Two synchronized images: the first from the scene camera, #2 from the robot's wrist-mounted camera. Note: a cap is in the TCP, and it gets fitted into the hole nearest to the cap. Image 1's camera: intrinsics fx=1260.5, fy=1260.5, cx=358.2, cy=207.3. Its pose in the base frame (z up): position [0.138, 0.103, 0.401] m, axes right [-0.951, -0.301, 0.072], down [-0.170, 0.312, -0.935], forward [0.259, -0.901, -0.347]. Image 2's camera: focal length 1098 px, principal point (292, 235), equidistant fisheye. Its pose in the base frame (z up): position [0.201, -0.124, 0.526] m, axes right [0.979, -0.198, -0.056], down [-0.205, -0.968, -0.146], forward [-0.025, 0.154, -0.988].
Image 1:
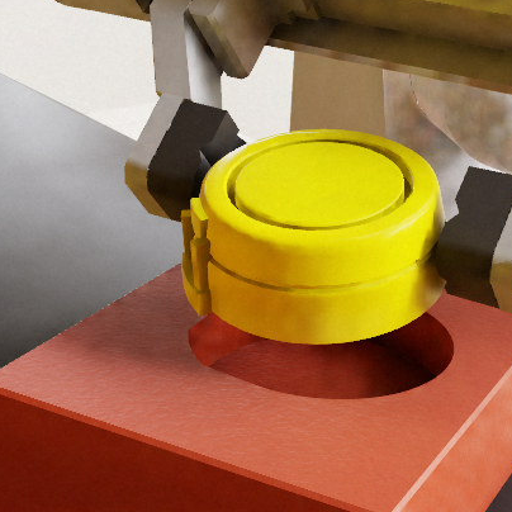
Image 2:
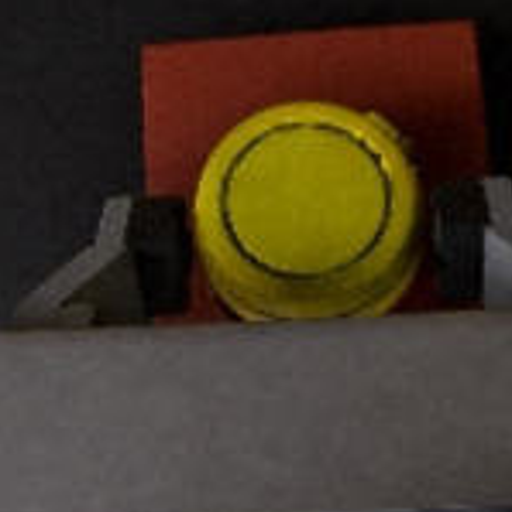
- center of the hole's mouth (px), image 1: (321, 337)
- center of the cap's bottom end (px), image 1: (316, 272)
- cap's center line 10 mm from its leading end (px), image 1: (314, 223)
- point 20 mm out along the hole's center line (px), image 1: (329, 232)
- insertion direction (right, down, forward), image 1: [-0.07, 0.93, 0.35]
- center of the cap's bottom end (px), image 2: (315, 227)
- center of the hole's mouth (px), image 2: (307, 236)
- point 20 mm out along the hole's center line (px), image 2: (303, 220)
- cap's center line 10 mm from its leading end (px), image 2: (312, 209)
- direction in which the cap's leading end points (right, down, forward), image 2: [0.07, 0.34, 0.94]
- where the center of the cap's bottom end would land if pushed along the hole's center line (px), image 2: (317, 236)
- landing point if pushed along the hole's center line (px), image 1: (312, 334)
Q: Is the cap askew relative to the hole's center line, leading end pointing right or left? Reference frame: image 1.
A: right
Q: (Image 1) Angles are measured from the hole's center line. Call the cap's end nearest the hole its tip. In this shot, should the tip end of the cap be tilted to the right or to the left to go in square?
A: It should be tilted to the left.
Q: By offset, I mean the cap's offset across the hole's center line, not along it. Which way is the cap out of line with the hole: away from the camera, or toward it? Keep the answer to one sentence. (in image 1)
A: It is out of line away from the camera.
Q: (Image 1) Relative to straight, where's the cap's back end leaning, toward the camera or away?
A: It's leaning toward the camera.
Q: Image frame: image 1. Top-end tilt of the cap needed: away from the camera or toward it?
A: The top end needs tilting 10.3° away from the camera.
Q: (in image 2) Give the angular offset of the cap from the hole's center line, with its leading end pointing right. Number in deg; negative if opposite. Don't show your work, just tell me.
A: 0.8
